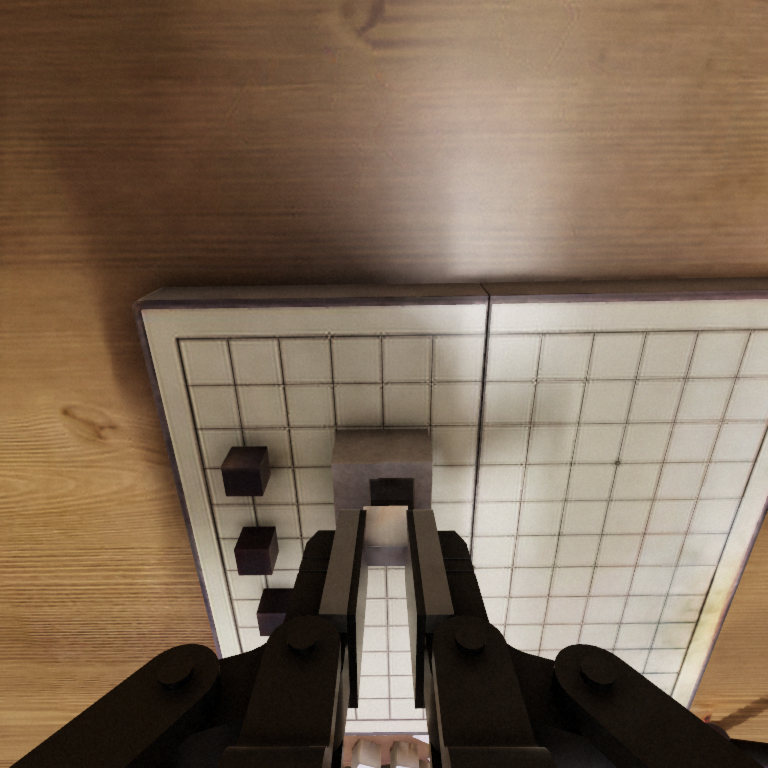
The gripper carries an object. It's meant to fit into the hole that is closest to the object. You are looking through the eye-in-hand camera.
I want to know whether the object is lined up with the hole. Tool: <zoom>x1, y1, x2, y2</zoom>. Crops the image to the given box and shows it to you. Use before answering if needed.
<zoom>320, 450, 450, 580</zoom>
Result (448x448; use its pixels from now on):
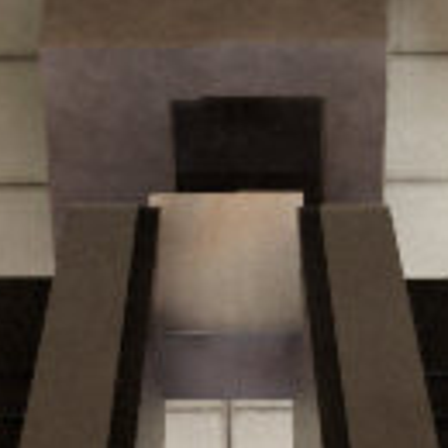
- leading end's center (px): [228, 229]
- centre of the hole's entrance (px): [247, 161]
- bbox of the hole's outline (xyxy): [167, 96, 326, 222]
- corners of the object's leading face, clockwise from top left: [148, 192], [303, 190], [303, 264], [158, 266]
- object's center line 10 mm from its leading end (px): [227, 359]
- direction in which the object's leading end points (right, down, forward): [0.01, -0.71, 0.70]
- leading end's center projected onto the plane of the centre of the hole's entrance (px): [228, 164]

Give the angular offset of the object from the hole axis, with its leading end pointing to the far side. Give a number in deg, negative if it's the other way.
-21

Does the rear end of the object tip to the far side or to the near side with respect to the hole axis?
far side

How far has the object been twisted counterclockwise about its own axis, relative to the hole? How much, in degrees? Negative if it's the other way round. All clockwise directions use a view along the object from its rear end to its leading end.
1

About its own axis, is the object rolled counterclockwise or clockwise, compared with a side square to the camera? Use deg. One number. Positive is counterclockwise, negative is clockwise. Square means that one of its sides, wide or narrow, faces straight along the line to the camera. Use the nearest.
2

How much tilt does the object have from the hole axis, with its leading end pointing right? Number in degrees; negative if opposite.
1

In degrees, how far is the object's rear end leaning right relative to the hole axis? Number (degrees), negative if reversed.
-1

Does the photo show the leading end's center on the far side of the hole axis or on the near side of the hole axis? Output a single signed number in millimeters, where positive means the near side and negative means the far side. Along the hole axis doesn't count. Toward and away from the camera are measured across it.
0
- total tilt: 21 degrees
